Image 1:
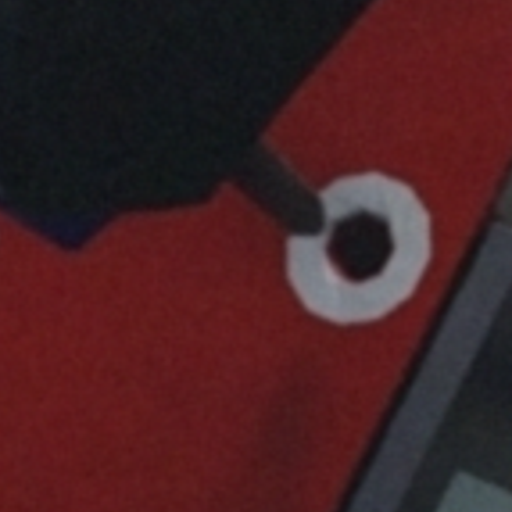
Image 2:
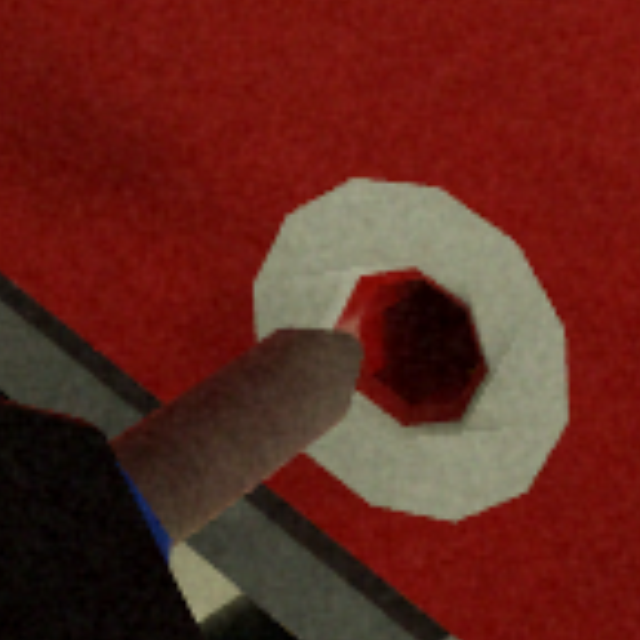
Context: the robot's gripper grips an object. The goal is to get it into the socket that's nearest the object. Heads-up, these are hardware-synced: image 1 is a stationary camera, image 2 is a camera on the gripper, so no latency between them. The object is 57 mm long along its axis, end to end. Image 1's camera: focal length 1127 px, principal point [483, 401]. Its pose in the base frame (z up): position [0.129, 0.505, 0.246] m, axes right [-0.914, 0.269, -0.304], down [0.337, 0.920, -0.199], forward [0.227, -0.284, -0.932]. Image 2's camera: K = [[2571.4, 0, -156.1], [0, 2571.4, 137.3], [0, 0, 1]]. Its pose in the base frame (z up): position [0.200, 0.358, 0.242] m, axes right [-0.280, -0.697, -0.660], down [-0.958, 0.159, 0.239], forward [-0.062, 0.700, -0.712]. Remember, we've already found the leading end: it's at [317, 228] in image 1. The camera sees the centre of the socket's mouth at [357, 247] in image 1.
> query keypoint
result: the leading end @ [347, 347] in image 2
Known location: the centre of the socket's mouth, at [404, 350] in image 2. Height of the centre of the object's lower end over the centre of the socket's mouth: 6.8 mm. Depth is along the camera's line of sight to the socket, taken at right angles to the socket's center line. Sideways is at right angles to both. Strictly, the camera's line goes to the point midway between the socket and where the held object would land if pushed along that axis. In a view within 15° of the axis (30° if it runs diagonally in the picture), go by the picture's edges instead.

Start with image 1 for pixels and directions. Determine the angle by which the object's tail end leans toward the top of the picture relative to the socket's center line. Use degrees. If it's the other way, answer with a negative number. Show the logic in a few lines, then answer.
Leading end at [317, 228]
10 mm back along its center line: [283, 195]
If it were straight, that would be at [279, 199]
The difference has a component of 5.1 px toward the top of the picture
At about 8.6 px/mm, that's 5.1 / 8.6 = 0.6 mm
Its tail end leans asin(0.6 / 10) = 3° that way, so its leading end points toward the bottom of the picture
So: 3
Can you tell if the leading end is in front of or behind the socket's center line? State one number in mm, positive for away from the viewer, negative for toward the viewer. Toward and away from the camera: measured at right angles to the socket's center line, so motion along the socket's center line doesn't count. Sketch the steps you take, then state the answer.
Image 1: leading end at [317, 228], socket at [357, 247]
Image 2: leading end at [347, 347], socket at [404, 350]
Let g be the gap along the axis, d the offset away from image 1's camera, and s the offset downward in image 1
s ≈ 1.2 mm
In image 1 it looks 5.3 mm out along the axis: 0.51 g + 0.86 d - 0.01 s = 5.3
In image 2 it looks 2.5 mm out along the axis: 0.58 g - 0.79 d + 0.19 s = 2.5
Solving: g = 6.8 mm, d = 2.1 mm
So: 2.1
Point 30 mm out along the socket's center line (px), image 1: [240, 154]
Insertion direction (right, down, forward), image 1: [0.30, 0.20, 0.93]
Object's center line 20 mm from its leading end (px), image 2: [152, 486]
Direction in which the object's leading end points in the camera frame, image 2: [0.62, -0.28, 0.73]
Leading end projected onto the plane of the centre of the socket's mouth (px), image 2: [409, 312]
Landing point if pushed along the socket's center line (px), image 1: [340, 246]
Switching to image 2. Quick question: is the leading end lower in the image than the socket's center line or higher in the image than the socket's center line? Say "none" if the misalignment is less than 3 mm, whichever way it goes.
none
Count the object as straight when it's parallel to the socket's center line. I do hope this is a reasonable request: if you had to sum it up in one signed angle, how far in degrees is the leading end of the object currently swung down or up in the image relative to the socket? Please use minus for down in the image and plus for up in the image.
+3°
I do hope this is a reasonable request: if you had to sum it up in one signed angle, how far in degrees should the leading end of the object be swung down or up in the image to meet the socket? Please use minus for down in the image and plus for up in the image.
-3°
